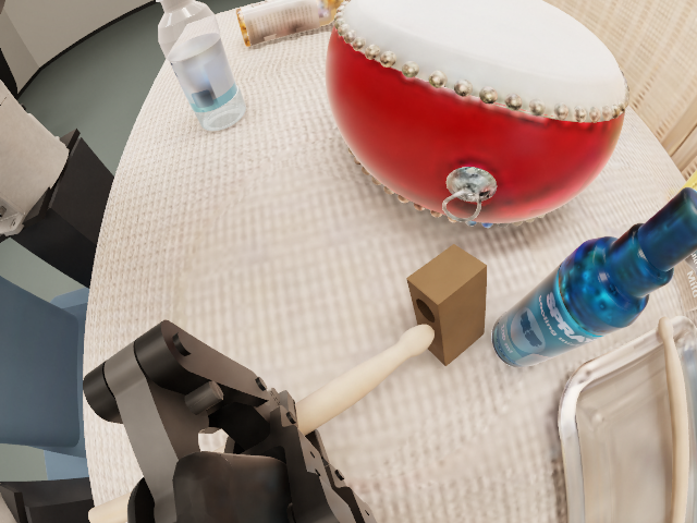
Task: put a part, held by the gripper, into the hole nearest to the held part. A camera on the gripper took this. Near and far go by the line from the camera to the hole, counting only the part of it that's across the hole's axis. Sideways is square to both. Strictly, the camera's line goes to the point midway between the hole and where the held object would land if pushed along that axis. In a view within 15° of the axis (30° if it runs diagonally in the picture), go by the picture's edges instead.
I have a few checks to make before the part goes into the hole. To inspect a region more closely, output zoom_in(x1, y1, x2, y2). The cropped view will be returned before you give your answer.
zoom_in(350, 290, 480, 420)
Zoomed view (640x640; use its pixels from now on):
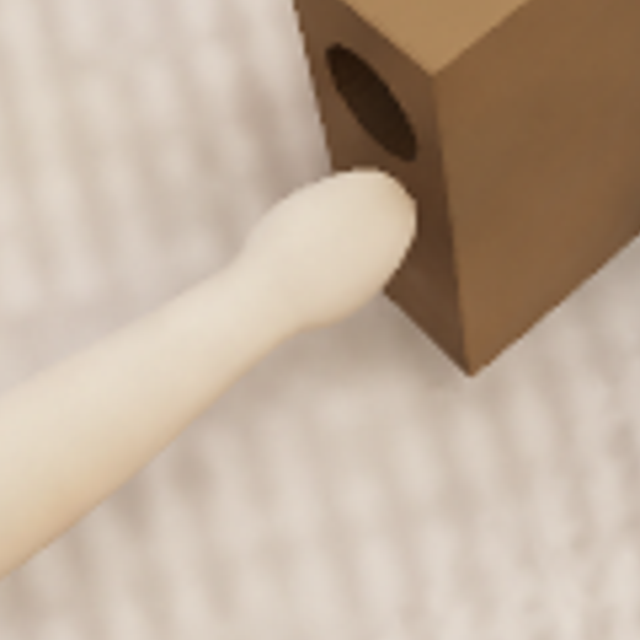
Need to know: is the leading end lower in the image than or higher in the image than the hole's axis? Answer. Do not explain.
Lower
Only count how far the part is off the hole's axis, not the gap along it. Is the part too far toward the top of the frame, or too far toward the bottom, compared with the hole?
Too far toward the bottom
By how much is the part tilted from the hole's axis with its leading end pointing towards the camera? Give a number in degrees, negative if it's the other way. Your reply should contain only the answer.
-1
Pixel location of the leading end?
(401, 192)
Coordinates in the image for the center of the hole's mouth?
(371, 103)
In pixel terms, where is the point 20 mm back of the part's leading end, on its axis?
(247, 310)
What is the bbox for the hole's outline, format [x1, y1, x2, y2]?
[326, 44, 418, 161]
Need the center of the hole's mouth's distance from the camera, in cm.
15.9 cm
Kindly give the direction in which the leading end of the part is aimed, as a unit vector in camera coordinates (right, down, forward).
[0.82, -0.53, 0.22]
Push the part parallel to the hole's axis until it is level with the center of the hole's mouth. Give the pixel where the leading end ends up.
(420, 177)
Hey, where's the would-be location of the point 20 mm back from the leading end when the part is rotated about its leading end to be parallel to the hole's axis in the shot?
(247, 310)
